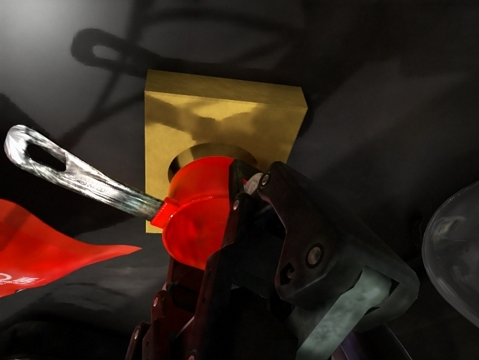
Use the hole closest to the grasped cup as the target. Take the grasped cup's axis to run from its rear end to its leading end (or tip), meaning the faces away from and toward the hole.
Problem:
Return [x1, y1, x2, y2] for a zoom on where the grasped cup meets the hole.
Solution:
[100, 100, 290, 290]
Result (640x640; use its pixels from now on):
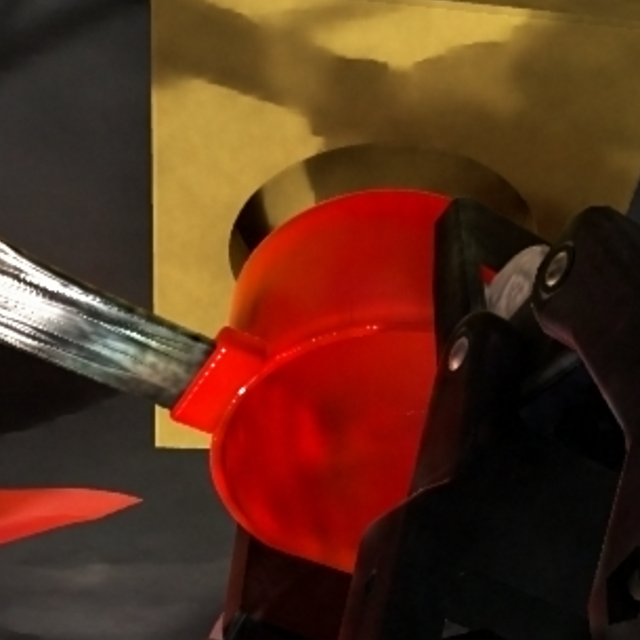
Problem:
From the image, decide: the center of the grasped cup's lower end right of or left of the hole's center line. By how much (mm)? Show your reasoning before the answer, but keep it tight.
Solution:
Leading end at (388,307), hole at (385,256)
Gap along the axis ≈ 11.2 mm
Pushed straight in, it lands at (386,257)
Its miss has a component of 0.9 px right
Scale that way ≈ 5.85 px/mm
Offset = 0.9 / 5.85 = 0.2 mm
Answer: 0.2 mm right
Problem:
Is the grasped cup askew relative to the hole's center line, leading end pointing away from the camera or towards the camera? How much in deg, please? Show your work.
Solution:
If it were straight, the grasped cup would be seen about 50° from end-on
It's seen about 40° from end-on
Its rear end leans 50 - 40 = 10° towards the camera, so its leading end points away from the camera
Answer: 10° away
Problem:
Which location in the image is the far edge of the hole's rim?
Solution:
(389,350)
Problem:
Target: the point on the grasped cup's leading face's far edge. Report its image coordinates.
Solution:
(393,414)
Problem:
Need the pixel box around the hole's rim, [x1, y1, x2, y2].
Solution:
[228, 142, 537, 351]
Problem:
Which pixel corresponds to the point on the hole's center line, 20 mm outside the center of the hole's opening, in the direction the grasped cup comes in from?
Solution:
(389,349)
